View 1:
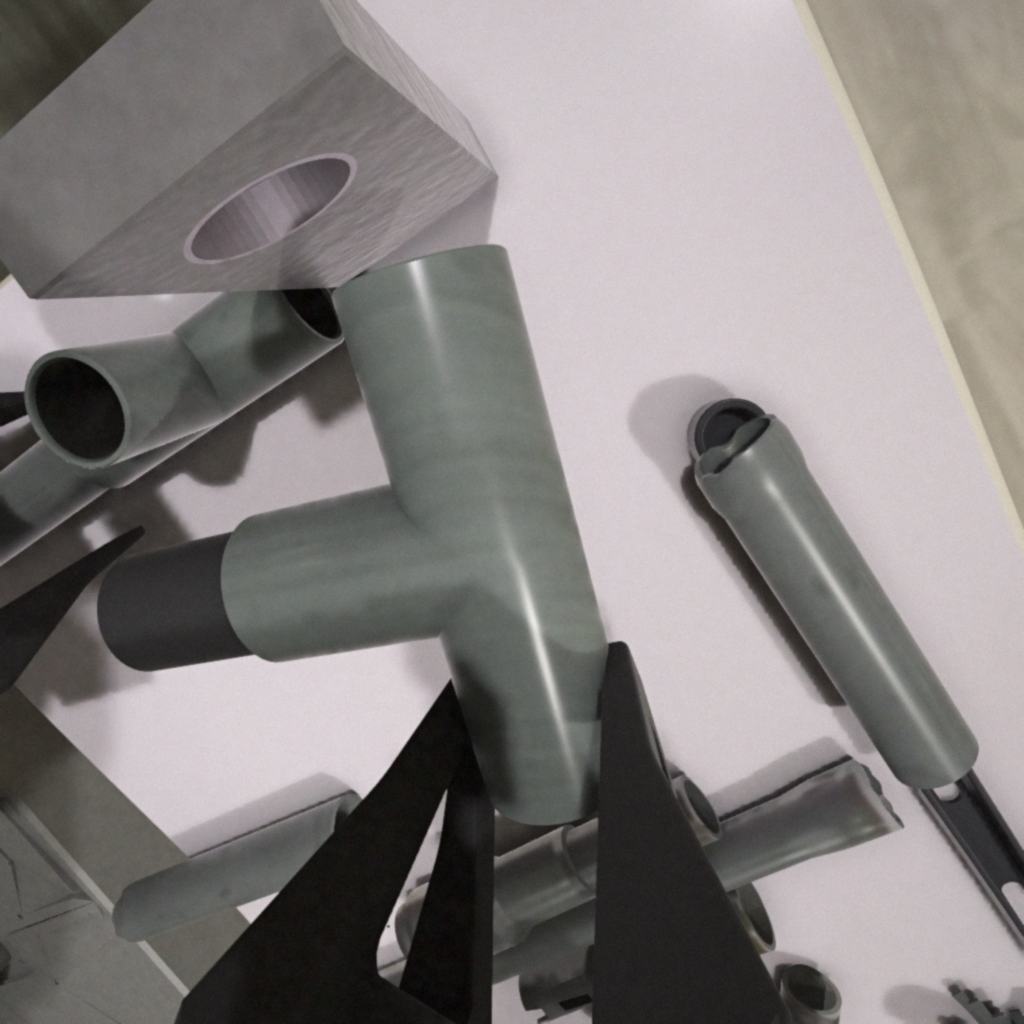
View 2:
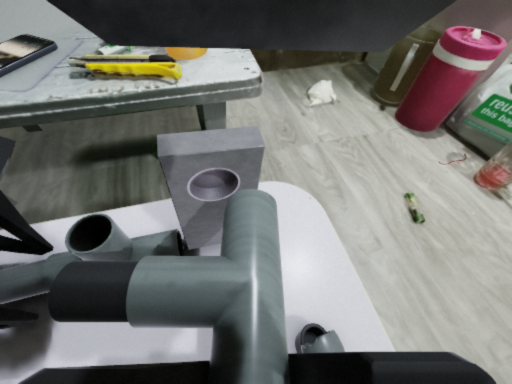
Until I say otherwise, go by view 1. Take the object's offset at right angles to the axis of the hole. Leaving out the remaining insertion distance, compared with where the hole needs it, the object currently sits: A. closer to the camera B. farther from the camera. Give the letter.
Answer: A

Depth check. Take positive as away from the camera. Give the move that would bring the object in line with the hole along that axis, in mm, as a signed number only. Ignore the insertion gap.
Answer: +10.7

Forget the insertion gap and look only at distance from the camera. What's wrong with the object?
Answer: Too close to the camera.

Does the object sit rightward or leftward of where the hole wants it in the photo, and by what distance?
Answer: Rightward, 16.8 mm

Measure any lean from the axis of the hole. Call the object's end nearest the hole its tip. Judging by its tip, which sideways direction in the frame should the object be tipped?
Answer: Left

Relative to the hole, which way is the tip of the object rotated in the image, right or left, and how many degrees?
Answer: Right, 15 degrees
